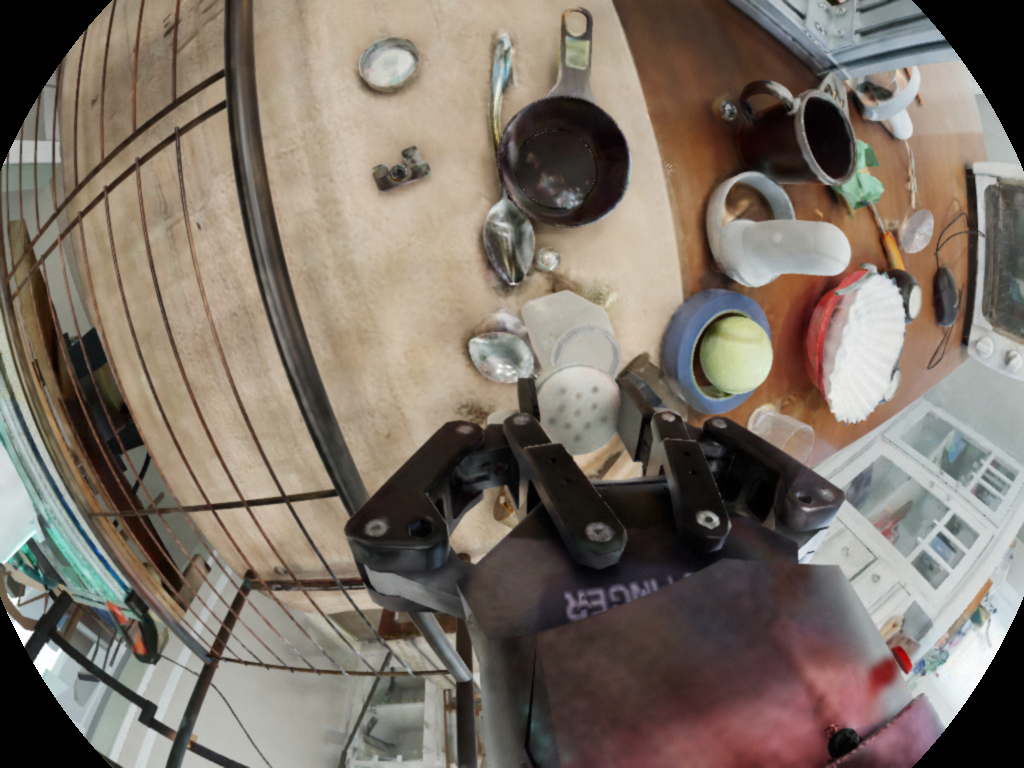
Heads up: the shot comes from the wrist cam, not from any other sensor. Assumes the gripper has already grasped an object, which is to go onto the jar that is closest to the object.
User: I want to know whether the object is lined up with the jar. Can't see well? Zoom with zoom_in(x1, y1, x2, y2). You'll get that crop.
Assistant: zoom_in(450, 270, 680, 500)
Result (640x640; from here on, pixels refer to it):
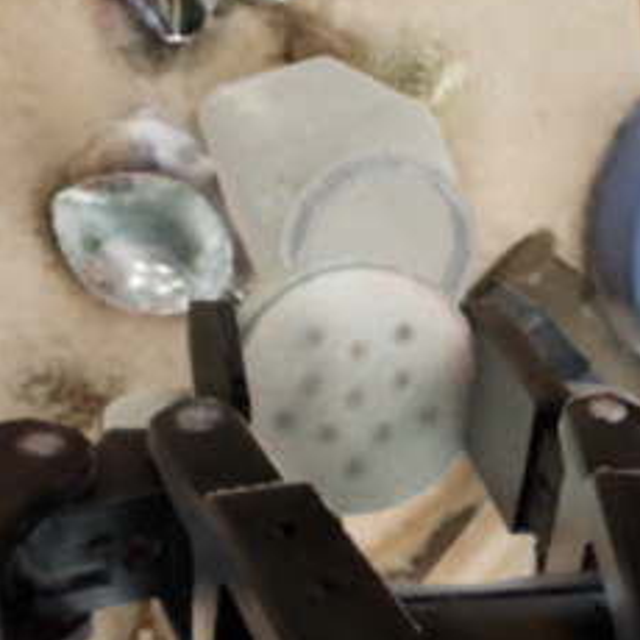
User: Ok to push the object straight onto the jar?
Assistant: No. Tilt the object's back end 3° right and 12° down in the image, pivoting on its leading end. Shift the object 15.2 mm right and 12.2 mm up in the image. Then slide it straight on.
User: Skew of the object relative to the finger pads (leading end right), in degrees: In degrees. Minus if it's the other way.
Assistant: 0
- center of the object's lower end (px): (337, 372)
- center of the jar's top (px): (390, 256)
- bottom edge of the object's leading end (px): (334, 490)
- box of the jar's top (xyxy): [298, 163, 478, 344]
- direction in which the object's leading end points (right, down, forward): [-0.04, -0.16, 0.99]
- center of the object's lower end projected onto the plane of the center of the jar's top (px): (308, 320)
